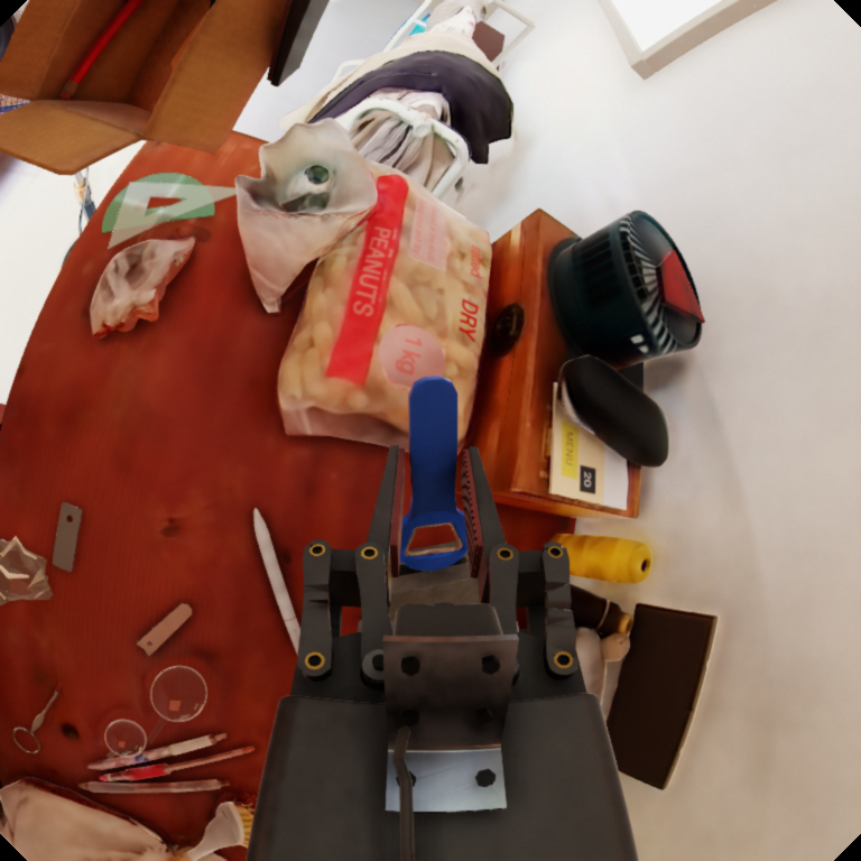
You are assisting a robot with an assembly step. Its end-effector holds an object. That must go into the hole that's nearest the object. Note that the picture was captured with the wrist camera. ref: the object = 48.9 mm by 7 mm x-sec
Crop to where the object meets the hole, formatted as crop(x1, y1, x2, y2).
crop(240, 280, 580, 620)
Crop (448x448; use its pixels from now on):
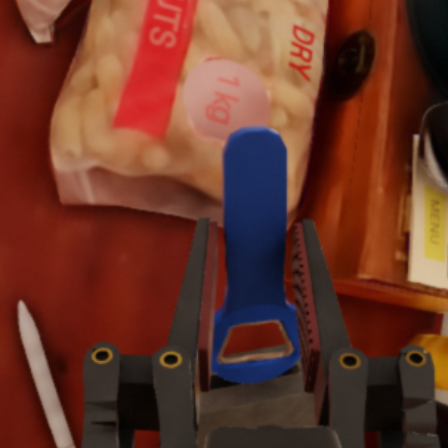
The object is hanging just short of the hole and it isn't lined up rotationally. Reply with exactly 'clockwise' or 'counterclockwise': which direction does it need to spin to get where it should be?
counterclockwise
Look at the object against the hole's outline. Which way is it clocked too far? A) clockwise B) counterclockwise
A
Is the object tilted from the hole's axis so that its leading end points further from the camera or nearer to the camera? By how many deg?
1° further
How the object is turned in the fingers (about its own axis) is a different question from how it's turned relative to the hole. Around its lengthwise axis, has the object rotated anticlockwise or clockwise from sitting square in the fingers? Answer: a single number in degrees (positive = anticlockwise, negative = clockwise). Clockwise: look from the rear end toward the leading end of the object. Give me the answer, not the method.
10
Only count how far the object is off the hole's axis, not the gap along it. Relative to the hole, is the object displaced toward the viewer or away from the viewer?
Toward the viewer
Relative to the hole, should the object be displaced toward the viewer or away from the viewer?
Away from the viewer
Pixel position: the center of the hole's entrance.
[249, 375]
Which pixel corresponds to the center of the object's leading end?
[254, 379]
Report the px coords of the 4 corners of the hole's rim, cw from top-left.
[196, 377], [294, 359], [301, 372], [200, 391]
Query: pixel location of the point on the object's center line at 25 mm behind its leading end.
[255, 340]
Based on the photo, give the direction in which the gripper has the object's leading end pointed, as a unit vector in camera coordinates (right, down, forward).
[0.00, 0.91, 0.42]
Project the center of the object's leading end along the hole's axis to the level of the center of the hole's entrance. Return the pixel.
[254, 389]
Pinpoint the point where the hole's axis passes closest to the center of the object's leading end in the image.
[249, 365]
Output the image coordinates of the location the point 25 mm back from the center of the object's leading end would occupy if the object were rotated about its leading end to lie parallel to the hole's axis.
[255, 340]
